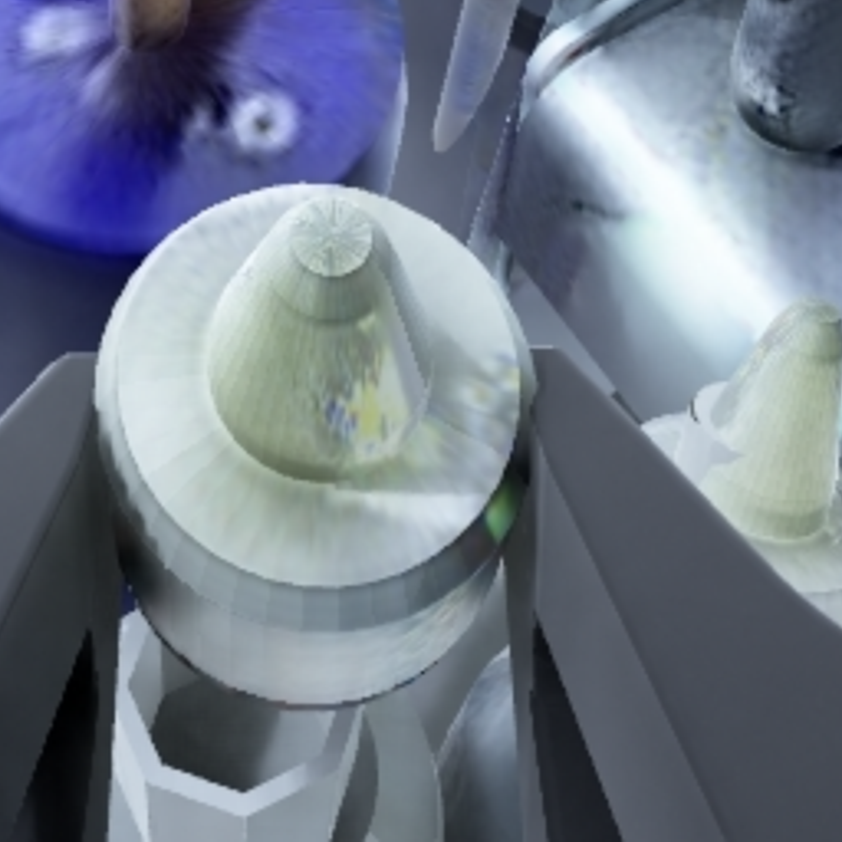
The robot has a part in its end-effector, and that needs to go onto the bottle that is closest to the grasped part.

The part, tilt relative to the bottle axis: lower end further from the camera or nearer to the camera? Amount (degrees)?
6.8° further
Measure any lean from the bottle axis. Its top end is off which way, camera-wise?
Toward the camera.
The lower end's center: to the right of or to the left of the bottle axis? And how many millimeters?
3.7 mm right
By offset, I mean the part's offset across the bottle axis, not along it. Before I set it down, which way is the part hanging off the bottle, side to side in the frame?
Right
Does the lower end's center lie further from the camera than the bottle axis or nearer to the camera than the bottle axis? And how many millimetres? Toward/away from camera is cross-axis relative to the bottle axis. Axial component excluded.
0.8 mm nearer
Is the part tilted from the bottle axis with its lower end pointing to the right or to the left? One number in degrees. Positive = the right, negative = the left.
+1.1
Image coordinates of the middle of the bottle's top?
(237, 679)
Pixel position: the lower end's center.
(304, 508)
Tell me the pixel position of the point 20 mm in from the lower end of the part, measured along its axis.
(308, 386)
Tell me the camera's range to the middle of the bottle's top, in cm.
15.2 cm
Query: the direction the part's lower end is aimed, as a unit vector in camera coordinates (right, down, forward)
[-0.02, 0.55, 0.83]
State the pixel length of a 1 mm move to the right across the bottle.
14.4
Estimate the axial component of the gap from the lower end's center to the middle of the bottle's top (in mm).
30.4
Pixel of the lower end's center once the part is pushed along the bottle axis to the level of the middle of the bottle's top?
(289, 693)
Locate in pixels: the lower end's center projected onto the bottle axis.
(241, 492)
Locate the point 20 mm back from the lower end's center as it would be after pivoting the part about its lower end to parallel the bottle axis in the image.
(318, 342)
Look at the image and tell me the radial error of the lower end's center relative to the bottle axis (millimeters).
3.8
